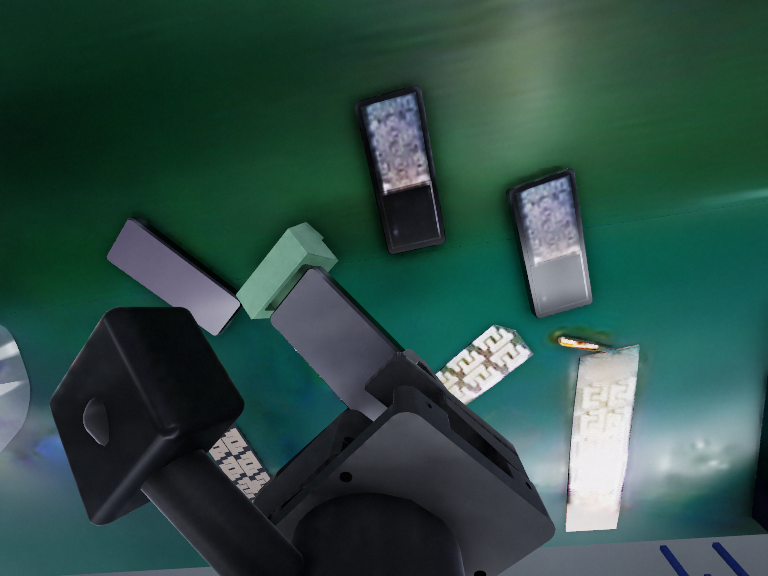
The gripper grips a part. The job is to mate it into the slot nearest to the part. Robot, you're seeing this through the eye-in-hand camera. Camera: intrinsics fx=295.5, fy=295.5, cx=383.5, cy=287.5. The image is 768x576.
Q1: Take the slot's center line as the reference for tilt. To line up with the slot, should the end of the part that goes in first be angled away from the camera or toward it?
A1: away
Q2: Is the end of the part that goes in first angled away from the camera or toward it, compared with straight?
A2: toward
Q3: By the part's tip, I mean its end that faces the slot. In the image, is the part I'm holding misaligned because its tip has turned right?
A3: No
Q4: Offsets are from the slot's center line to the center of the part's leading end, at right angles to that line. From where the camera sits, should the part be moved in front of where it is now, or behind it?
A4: behind
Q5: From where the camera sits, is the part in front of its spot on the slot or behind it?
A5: in front
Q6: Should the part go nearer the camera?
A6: No
